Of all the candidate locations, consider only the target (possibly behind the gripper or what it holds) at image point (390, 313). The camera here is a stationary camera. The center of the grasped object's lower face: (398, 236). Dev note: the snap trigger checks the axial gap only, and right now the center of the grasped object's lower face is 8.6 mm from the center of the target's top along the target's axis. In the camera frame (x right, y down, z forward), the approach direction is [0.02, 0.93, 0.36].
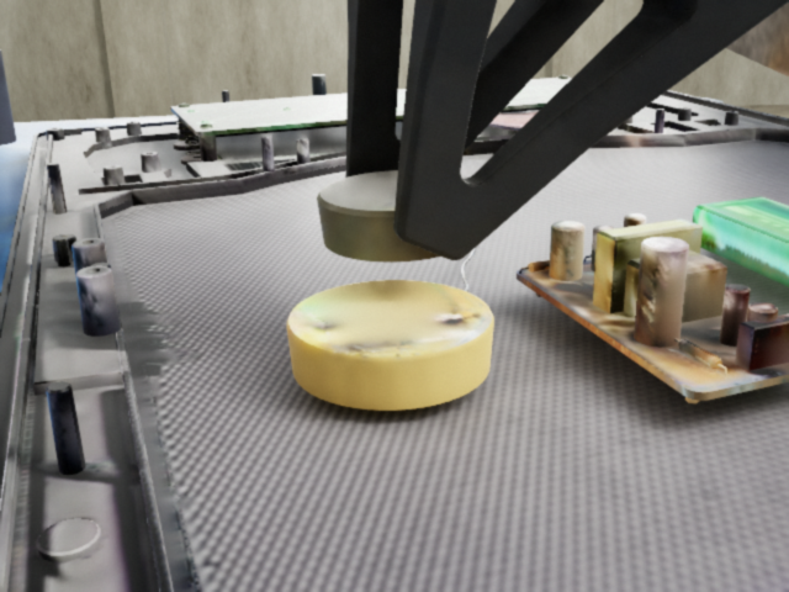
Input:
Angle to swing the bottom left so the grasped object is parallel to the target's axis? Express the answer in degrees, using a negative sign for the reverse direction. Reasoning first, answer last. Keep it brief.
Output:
Bottom at (398, 236)
10 mm back along its center line: (396, 190)
If it were straight, that would be at (397, 189)
The difference has a component of 1.0 px left
At about 4.93 px/mm, that's 1.0 / 4.93 = 0.2 mm
Its tail end leans asin(0.2 / 10) = 1° that way, so its bottom points right
Answer: 1
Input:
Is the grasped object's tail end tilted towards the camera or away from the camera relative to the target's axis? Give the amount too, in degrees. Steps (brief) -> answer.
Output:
Bottom at (398, 236)
10 mm back along its center line: (396, 190)
If it were straight, that would be at (397, 189)
The difference has a component of 0.1 px towards the camera
At about 1.24 px/mm, that's 0.1 / 1.24 = 0.1 mm
Its tail end leans asin(0.1 / 10) = 1° that way, so its bottom points away from the camera
Answer: 1 degree towards
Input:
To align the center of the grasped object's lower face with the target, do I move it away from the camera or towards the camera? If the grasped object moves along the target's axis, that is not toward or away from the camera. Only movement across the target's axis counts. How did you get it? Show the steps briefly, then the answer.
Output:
Bottom at (398, 236), target at (390, 313)
Gap along the axis ≈ 8.6 mm
Pushed straight on, it lands at (399, 276)
Its miss has a component of 37.2 px away from the camera
Scale that way ≈ 1.79 px/mm
Offset = 37.2 / 1.79 = 20.8 mm
Answer: towards
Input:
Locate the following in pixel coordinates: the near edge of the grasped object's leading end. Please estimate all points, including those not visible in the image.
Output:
(399, 262)
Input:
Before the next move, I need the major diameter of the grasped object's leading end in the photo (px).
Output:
151
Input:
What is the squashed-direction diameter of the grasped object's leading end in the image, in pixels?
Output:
47
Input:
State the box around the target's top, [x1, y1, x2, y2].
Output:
[286, 278, 493, 357]
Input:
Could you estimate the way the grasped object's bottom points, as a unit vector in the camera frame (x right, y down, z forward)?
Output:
[0.04, 0.93, 0.37]
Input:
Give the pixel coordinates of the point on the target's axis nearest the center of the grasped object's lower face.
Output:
(388, 270)
